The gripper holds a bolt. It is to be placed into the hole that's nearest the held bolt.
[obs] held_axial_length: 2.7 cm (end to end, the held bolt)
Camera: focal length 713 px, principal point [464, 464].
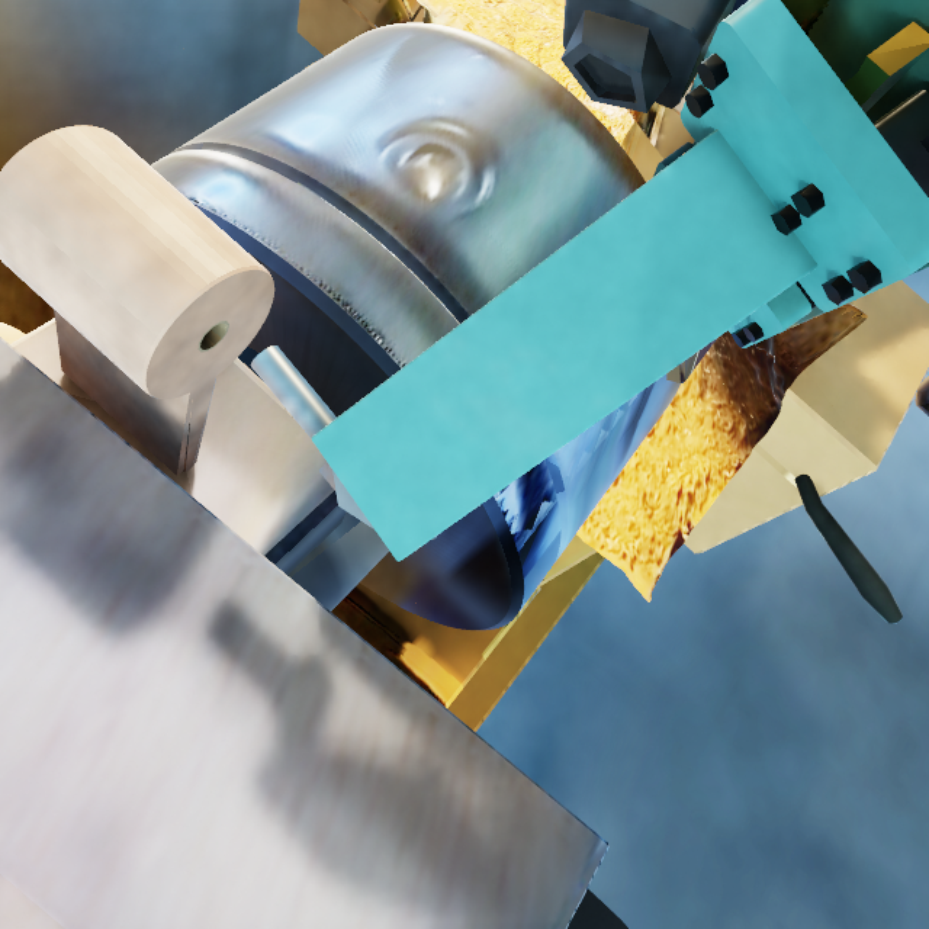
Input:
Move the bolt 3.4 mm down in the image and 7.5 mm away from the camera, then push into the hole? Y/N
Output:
No. Tilt the bolt's rear end 8° up in the image, pivoting on its leading end. Then make that move, and push it straight in.

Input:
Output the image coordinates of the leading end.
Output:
[264, 356]

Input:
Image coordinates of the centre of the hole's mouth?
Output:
[213, 336]

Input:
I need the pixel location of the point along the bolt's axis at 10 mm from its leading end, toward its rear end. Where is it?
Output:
[300, 399]

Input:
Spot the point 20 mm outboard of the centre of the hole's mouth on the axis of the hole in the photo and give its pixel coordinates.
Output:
[292, 407]

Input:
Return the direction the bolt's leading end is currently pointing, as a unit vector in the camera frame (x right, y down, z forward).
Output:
[-0.64, -0.77, 0.02]

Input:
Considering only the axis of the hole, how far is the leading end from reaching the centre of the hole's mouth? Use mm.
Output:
12.2 mm

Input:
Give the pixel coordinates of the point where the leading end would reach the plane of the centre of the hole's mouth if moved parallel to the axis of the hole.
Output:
[213, 310]

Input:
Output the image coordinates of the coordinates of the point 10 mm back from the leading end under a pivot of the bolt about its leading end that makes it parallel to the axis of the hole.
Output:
[306, 393]

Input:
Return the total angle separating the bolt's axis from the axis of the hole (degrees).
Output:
9°
